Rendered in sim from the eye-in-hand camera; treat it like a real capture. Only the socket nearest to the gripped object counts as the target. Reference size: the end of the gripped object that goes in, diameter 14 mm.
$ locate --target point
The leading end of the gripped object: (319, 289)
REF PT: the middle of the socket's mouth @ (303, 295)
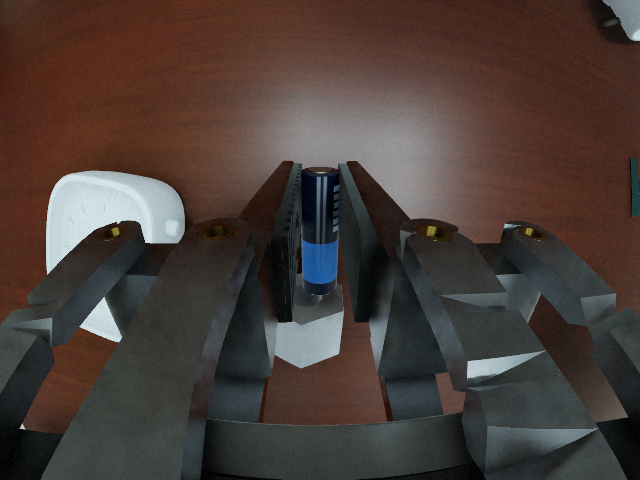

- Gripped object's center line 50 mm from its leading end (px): (320, 169)
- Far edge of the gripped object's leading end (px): (319, 280)
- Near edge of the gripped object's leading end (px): (319, 298)
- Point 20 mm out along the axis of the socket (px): (304, 254)
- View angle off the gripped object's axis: 55°
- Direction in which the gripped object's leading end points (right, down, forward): [-0.01, 0.90, 0.43]
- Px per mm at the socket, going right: 2.4
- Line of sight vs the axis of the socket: 53°
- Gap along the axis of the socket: 3 mm
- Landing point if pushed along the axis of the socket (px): (319, 295)
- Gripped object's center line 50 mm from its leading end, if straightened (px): (325, 170)

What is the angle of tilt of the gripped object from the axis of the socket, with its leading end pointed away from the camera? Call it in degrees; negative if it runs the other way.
-1

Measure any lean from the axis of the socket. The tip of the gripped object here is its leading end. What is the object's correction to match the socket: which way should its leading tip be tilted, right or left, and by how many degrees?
Left, 2 degrees

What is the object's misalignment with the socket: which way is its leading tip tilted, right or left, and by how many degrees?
Right, 2 degrees
